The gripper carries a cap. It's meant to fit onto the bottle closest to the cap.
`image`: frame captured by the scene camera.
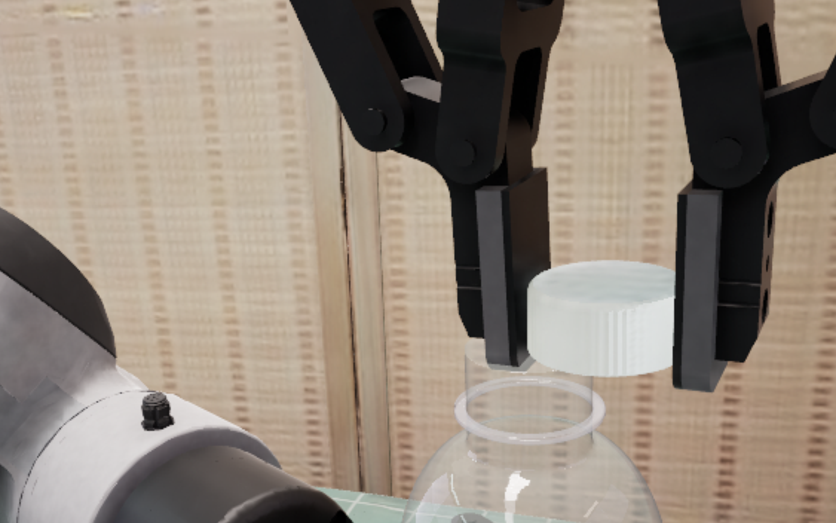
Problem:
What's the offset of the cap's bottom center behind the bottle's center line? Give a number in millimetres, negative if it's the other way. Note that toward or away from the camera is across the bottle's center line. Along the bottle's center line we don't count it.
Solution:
-5.3
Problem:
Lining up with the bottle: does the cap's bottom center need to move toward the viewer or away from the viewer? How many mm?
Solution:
5.3 mm away
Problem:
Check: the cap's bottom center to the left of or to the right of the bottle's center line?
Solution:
Right
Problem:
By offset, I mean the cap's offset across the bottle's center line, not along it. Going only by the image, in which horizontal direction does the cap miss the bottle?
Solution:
Rightward
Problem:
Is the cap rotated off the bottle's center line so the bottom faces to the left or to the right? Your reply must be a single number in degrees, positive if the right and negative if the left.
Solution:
0
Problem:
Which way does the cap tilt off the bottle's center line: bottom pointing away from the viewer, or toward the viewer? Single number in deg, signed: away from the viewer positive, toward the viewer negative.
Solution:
-1
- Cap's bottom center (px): [606, 348]
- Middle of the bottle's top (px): [528, 347]
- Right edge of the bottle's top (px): [594, 347]
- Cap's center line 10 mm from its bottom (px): [606, 299]
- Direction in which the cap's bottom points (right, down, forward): [0.08, 0.94, 0.34]
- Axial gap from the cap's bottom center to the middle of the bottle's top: 1.9 mm
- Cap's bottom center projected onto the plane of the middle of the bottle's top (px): [606, 357]
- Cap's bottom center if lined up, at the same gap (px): [528, 338]
